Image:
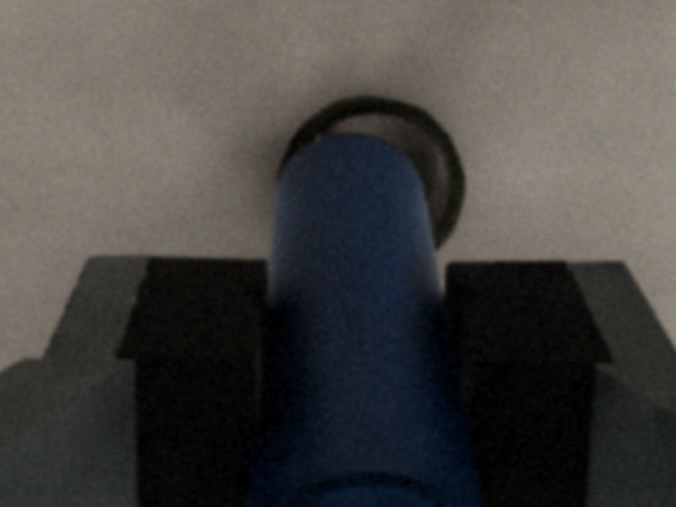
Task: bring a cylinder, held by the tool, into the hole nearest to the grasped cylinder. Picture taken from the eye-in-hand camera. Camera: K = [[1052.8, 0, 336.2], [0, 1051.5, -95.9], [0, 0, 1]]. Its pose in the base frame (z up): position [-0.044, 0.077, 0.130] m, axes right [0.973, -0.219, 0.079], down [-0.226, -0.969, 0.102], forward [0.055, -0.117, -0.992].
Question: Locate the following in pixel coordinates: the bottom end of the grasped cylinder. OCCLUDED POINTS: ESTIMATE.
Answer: (349, 199)
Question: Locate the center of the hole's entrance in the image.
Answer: (371, 190)
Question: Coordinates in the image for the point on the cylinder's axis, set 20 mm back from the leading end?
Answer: (354, 310)
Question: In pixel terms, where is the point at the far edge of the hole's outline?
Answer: (391, 262)
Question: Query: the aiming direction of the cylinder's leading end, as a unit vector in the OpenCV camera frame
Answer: [-0.01, -0.22, 0.98]
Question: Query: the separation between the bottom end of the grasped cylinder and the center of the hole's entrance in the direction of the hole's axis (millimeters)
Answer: 6.9
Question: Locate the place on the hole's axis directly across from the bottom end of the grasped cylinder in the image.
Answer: (378, 213)
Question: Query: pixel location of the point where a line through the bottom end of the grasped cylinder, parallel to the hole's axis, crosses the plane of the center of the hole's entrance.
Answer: (343, 176)
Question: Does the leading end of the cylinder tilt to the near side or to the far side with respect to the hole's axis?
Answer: near side
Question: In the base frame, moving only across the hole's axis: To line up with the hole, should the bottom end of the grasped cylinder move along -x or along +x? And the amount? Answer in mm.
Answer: 2.7 mm +x
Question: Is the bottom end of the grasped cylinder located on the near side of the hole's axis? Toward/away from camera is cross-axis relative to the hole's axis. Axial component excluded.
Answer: yes
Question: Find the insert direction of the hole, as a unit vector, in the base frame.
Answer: [0.00, 0.00, -1.00]
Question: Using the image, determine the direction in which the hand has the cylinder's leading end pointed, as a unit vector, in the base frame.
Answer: [0.09, 0.10, -0.99]
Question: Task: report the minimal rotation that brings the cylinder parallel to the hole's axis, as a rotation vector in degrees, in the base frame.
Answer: [-6, 5, 0]
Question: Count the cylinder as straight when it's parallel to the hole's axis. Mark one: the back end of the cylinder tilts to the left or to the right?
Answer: left
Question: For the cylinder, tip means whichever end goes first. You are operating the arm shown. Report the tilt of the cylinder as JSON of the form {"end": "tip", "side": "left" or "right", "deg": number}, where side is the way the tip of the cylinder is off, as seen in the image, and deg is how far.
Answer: {"end": "tip", "side": "right", "deg": 5}
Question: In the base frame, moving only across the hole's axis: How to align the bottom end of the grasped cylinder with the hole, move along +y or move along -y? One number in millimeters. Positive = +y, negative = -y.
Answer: -2.4
